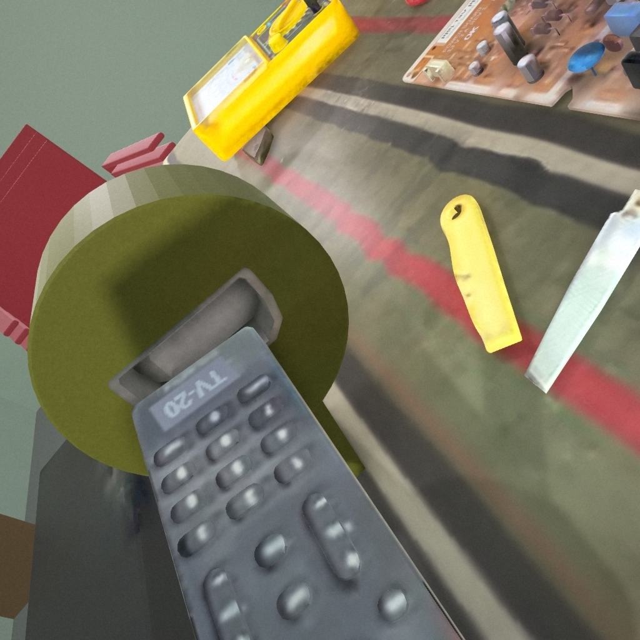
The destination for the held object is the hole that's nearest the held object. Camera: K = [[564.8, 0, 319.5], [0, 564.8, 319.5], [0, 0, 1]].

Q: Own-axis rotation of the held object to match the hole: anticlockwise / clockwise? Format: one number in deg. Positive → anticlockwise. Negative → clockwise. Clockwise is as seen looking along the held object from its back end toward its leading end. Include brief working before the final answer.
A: Across its leading end, its midline runs from (147,424) to (264,341)
Matched to the hole, that would run from (152,427) to (260,337)
So it's rolled about 5° clockwise
Answer: 5

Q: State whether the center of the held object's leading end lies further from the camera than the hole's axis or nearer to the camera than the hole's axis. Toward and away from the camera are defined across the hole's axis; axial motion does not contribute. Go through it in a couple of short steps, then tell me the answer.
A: Leading end at (206,382), hole at (204,352)
Gap along the axis ≈ 4.4 mm
Pushed straight in, it lands at (203,375)
Its miss has a component of 21.4 px further from the camera
Scale that way ≈ 2.78 px/mm
Offset = 21.4 / 2.78 = 7.7 mm
Answer: Further

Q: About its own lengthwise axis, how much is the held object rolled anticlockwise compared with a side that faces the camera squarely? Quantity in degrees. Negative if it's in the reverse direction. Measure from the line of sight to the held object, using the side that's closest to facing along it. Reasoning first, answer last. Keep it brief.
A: Across its leading end, its midline runs from (147,424) to (264,341)
Square to the camera, that would run from (139,414) to (270,352)
So it's rolled about 14° anticlockwise
Answer: 14

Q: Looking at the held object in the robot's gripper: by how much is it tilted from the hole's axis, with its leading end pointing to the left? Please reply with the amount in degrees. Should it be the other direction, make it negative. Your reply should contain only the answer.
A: 3

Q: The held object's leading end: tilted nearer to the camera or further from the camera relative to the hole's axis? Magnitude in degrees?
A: Nearer, 9°

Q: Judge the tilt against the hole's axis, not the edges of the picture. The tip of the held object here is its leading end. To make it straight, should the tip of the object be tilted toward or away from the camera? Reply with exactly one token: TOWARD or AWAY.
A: AWAY

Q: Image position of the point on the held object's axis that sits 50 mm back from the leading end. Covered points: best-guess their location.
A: (267,511)

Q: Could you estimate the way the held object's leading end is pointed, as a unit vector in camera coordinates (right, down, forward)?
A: [-0.44, -0.53, 0.72]

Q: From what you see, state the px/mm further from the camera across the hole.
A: 2.8

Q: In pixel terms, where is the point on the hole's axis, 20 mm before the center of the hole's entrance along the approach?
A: (219,386)

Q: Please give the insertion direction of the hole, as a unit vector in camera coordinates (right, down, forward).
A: [-0.36, -0.43, 0.83]

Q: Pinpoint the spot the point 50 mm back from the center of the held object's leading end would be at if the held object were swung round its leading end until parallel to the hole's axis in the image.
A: (249,496)

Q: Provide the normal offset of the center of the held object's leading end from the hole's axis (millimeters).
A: 8.2 mm
